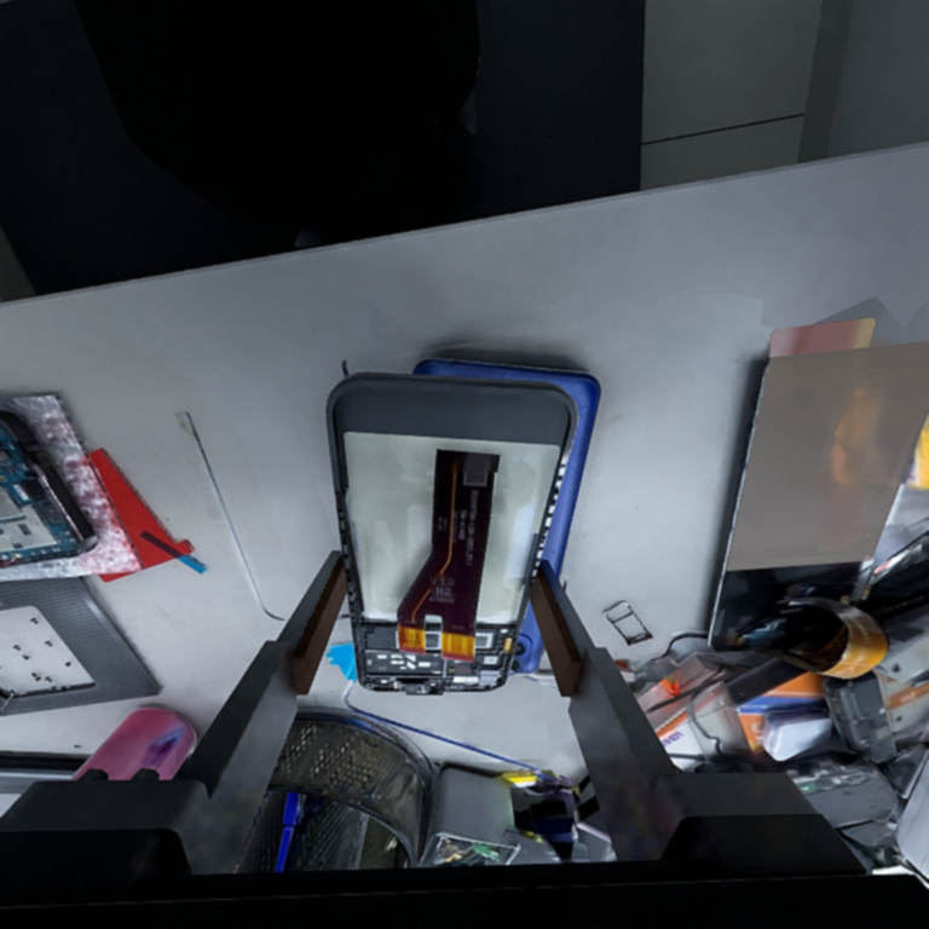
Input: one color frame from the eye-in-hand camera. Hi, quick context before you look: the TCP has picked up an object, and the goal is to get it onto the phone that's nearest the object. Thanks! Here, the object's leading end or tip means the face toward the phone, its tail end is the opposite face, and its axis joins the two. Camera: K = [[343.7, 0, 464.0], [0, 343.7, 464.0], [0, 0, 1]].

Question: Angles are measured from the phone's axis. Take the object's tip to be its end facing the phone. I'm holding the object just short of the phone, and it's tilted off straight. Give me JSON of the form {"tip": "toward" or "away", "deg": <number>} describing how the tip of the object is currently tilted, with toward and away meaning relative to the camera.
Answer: {"tip": "toward", "deg": 10}
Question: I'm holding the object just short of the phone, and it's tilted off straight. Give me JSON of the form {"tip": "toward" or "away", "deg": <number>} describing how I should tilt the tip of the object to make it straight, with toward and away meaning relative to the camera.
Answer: {"tip": "away", "deg": 10}
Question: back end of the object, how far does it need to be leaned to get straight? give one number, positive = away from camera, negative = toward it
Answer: -10°
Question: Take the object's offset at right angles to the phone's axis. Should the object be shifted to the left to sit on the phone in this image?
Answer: No
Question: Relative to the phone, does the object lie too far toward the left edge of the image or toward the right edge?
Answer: It lies too far toward the left edge.
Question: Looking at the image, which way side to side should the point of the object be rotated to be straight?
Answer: Right
